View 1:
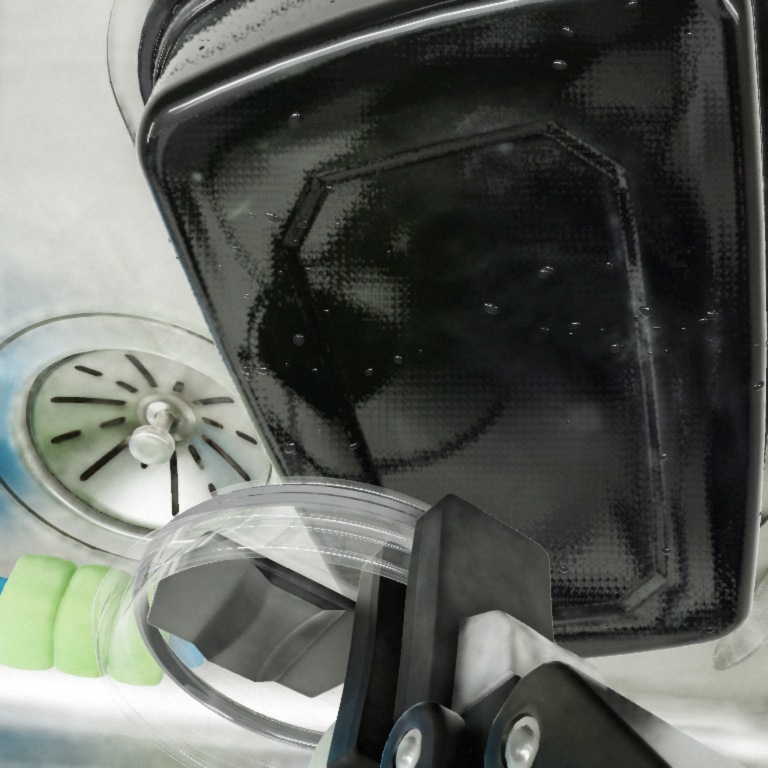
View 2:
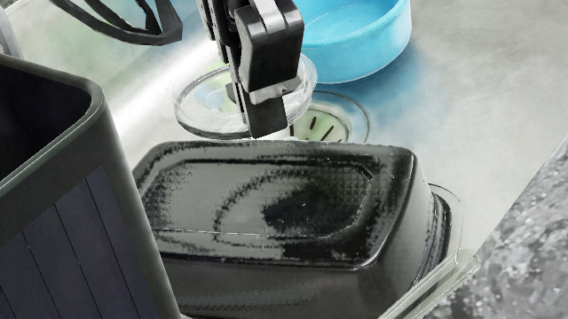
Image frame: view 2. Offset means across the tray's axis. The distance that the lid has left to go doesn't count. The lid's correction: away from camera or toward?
Toward the camera.

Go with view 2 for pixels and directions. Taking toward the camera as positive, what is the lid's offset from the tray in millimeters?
-37.5 mm

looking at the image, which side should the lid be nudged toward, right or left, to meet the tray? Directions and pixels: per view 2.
left

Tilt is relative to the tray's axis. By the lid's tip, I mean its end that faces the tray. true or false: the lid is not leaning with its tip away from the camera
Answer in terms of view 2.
true

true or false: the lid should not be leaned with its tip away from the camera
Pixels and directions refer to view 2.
false

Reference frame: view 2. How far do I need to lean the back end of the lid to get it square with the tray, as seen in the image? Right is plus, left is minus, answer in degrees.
-4°
